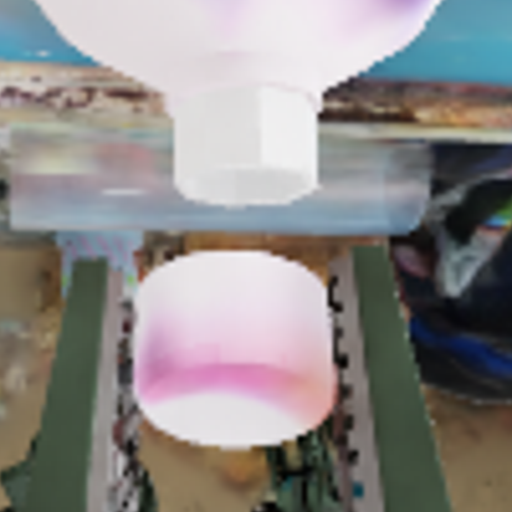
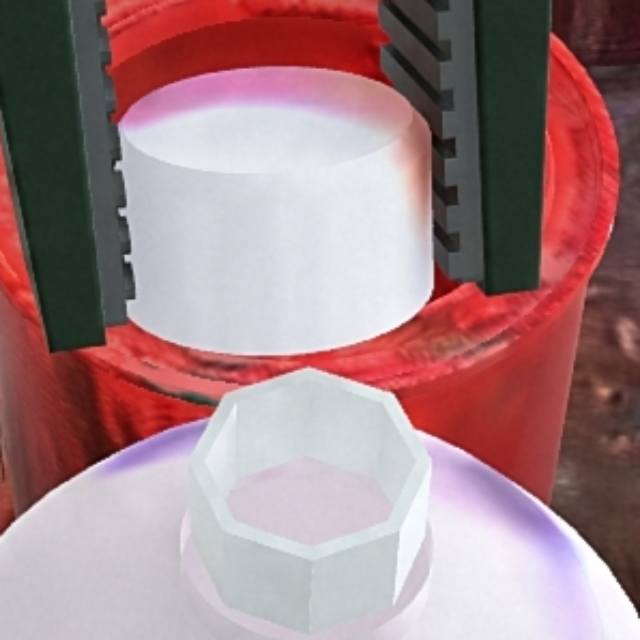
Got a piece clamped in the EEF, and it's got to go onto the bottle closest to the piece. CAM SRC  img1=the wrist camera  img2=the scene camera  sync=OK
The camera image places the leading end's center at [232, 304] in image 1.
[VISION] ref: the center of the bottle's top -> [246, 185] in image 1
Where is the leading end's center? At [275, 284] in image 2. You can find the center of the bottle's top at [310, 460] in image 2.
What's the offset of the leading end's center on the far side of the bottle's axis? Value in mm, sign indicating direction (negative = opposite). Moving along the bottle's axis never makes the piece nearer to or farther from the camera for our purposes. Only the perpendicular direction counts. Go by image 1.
-5.3
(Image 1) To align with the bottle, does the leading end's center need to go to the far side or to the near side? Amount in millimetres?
far side, 5.3 mm
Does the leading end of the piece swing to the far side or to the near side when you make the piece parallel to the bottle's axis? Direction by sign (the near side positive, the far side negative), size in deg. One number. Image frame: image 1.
+21
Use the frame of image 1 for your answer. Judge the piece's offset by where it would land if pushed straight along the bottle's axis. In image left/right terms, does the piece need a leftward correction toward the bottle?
No
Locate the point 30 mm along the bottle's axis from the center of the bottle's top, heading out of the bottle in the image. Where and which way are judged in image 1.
[251, 386]
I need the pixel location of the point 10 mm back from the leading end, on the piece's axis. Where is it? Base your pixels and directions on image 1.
[234, 367]
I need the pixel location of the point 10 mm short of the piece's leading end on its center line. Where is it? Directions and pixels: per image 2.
[269, 180]
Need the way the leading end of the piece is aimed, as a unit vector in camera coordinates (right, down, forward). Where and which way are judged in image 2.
[0.04, 0.89, 0.46]
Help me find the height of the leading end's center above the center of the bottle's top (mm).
19.3 mm
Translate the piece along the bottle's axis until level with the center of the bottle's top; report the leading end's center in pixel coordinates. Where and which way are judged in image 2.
[273, 420]
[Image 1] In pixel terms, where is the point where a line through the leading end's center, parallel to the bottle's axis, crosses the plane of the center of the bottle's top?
[230, 175]
